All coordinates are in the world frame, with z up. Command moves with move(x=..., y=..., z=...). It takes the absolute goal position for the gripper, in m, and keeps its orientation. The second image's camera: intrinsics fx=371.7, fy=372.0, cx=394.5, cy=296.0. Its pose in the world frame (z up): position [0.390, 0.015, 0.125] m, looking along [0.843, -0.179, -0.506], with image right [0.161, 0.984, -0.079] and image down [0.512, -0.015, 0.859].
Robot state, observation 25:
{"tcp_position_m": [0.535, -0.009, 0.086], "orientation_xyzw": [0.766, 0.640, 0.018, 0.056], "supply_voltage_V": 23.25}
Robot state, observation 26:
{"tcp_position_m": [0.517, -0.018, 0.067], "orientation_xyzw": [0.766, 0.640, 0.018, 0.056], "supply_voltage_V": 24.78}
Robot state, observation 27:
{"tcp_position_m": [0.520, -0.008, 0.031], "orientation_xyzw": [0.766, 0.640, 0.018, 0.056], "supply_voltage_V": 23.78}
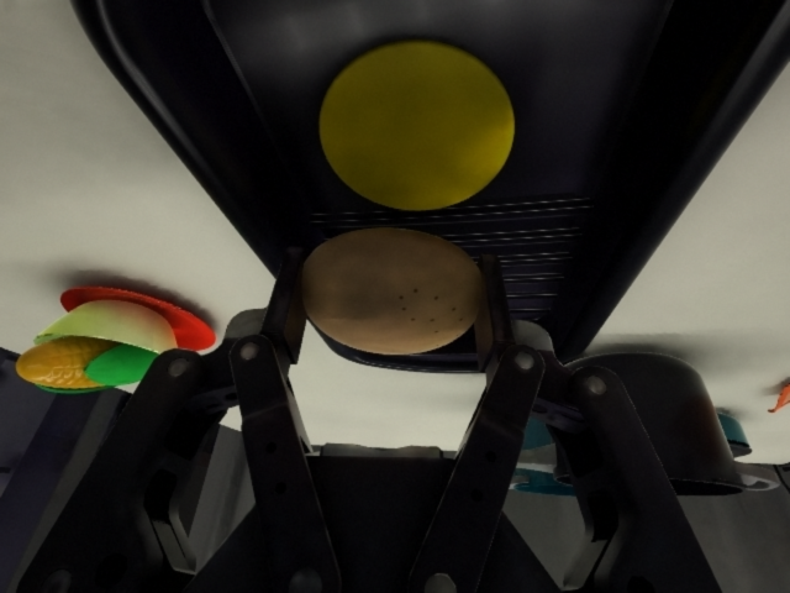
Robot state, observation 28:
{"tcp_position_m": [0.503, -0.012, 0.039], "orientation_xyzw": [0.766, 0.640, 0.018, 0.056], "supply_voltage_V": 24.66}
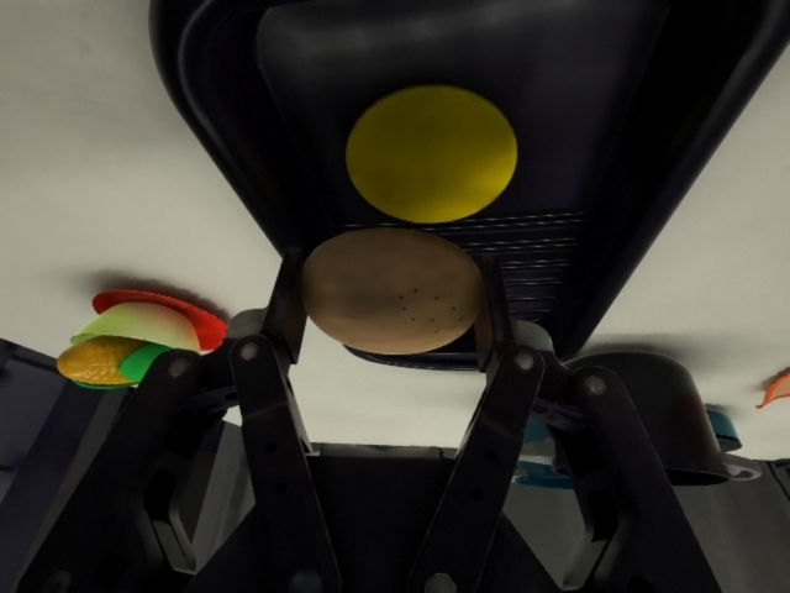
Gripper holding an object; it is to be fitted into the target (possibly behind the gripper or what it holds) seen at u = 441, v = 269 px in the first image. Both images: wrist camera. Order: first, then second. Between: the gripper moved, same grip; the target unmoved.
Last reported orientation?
[0.766, 0.640, 0.018, 0.056]
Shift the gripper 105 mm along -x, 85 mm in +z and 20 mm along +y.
move(x=0.398, y=0.008, z=0.124)
